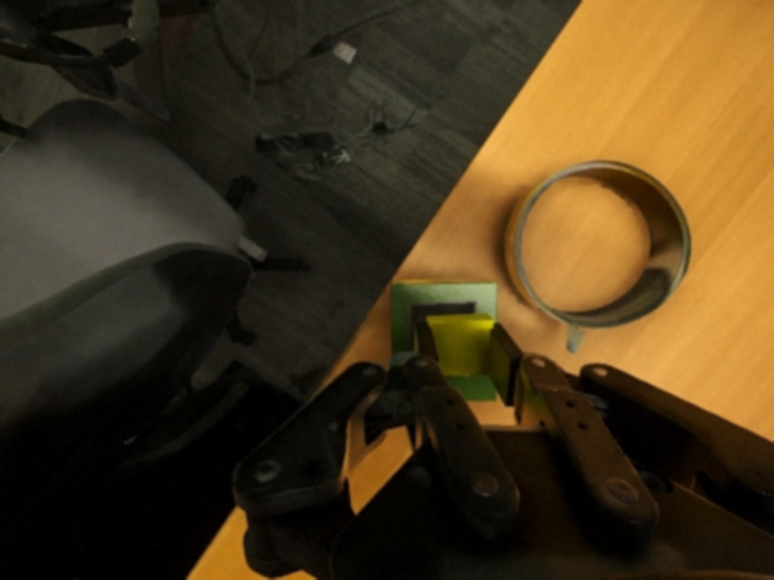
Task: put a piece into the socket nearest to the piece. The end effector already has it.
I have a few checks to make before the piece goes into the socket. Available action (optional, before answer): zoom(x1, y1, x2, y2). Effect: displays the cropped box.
zoom(350, 250, 510, 410)
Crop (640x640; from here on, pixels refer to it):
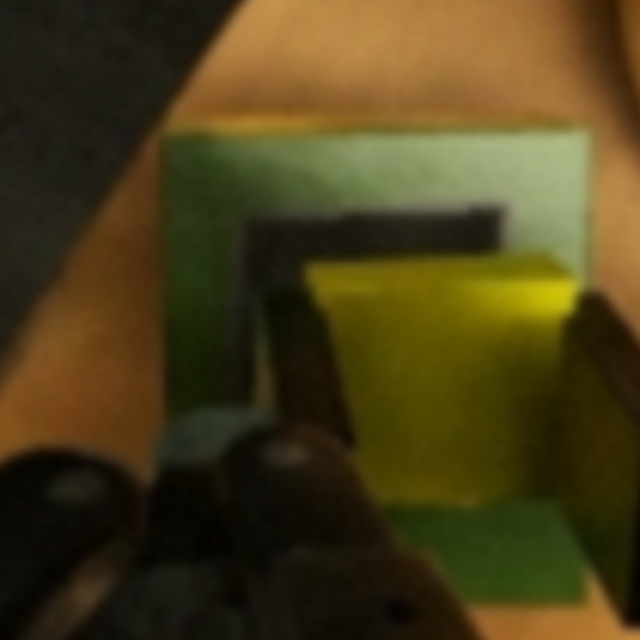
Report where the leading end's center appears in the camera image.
(415, 356)
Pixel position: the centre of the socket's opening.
(365, 325)
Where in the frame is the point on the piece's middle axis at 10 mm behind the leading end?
(430, 382)
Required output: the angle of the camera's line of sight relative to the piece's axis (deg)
20.0 degrees
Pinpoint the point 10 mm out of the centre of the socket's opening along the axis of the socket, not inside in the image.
(374, 343)
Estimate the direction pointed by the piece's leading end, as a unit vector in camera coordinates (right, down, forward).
[0.02, -0.16, 0.99]
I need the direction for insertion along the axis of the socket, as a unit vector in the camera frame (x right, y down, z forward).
[0.05, -0.09, 0.99]
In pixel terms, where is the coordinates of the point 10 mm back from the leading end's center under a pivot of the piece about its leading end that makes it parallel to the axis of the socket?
(427, 376)
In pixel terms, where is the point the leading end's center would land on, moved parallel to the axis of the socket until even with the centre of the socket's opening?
(411, 348)
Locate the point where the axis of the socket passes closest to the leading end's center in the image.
(369, 333)
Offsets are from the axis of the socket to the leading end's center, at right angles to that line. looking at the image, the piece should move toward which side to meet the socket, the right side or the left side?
the left side
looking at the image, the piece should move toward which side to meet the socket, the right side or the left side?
the left side
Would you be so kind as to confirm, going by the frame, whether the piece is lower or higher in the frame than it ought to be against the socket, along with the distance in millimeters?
Lower, 2.9 mm
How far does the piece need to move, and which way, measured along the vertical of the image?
2.9 mm toward the top
